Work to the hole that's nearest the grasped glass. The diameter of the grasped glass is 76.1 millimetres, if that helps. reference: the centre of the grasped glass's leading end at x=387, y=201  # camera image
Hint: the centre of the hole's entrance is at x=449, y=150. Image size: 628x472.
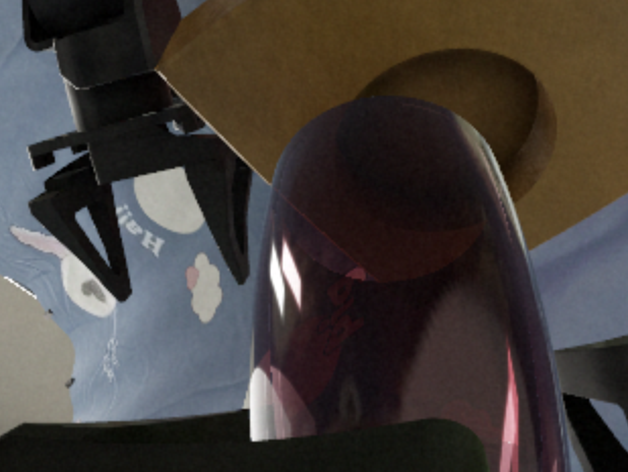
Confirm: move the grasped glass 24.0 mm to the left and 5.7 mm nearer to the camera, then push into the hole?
Not yet. That move goes the wrong way. Swing the grasped glass's back end 9.0° further from the camera, pivoting on its leading end. Shift the grasped glass 24.0 mm to the right and 5.7 mm nearer to the camera. Then slide it straight in.
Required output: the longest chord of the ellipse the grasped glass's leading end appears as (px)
229 px
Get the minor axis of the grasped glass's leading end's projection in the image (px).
190 px
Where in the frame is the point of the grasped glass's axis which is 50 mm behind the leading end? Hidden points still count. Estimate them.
x=396, y=306
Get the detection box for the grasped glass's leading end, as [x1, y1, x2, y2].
[271, 95, 500, 286]
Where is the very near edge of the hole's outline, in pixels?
x=430, y=51
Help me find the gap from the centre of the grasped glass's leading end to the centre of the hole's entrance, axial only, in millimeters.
11.8 mm
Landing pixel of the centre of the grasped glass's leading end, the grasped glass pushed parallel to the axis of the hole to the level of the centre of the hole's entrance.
x=383, y=178
